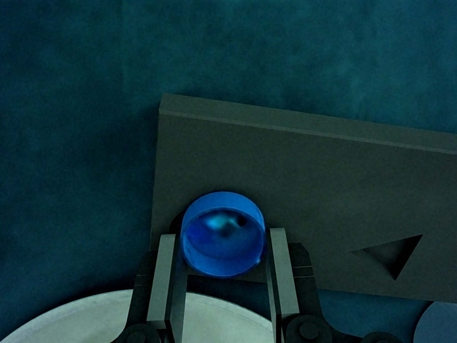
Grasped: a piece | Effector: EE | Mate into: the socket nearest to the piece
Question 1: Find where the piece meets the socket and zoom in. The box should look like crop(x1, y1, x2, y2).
crop(130, 100, 340, 310)
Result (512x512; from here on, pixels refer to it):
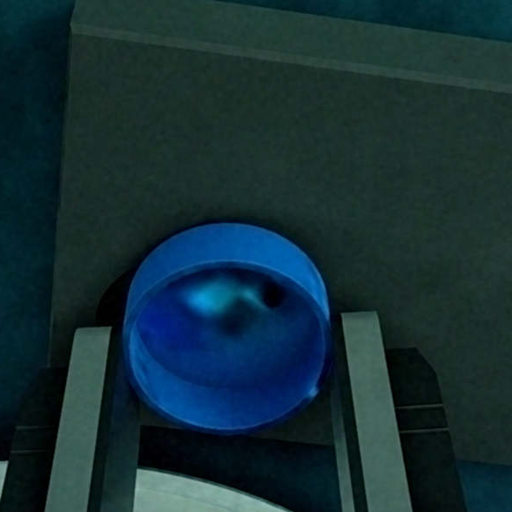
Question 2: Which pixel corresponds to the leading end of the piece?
(227, 309)
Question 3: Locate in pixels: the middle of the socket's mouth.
(198, 330)
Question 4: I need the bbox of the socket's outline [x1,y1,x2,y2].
[94, 254, 300, 398]
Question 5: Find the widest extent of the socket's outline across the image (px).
206 px
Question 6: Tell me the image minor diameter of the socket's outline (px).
144 px
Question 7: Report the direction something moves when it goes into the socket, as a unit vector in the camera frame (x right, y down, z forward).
[0.01, -0.62, 0.79]
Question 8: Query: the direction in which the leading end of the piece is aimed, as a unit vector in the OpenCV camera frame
[-0.01, -0.44, 0.90]
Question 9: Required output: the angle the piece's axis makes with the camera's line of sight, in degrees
33°
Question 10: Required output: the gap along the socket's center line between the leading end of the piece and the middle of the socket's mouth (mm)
5.2 mm
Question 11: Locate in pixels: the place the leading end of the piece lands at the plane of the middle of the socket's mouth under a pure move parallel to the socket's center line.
(228, 285)
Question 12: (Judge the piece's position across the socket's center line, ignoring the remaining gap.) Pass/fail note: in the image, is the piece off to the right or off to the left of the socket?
Off to the right
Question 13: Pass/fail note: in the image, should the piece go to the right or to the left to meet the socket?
To the left
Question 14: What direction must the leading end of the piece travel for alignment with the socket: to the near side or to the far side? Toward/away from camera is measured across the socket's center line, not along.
Far side
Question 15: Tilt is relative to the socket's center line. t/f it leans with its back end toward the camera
true
